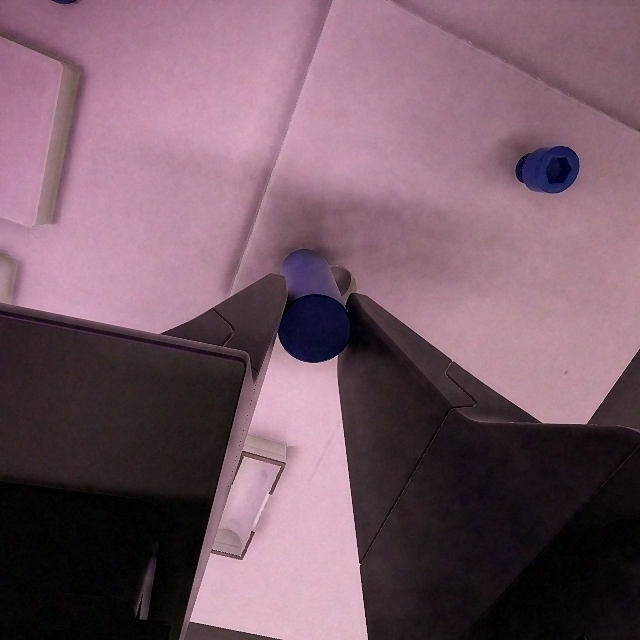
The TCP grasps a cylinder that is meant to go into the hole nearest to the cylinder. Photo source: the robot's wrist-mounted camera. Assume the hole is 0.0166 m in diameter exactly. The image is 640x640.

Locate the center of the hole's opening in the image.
(331, 289)

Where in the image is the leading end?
(305, 273)

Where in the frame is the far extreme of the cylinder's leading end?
(311, 296)

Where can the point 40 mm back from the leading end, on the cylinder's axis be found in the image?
(311, 314)

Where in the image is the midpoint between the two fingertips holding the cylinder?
(305, 303)

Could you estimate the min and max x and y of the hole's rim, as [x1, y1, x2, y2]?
[307, 265, 356, 313]

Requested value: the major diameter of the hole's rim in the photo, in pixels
50 px

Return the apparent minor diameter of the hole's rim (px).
47 px

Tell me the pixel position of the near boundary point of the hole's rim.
(326, 265)

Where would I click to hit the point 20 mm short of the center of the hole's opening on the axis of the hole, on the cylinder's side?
(338, 309)

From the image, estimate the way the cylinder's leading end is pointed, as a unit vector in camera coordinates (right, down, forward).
[-0.07, -0.35, 0.94]

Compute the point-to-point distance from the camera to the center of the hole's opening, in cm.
14.3 cm

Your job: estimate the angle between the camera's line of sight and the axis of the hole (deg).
17°

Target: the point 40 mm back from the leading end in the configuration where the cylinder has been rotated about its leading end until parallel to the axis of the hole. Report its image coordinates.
(311, 314)

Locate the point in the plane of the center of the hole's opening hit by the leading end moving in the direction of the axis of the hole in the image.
(304, 271)

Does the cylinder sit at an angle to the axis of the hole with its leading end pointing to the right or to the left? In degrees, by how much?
0°

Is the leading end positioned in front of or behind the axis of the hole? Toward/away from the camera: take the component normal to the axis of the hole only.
In front

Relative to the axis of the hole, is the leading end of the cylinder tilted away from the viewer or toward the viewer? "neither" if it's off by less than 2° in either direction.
neither
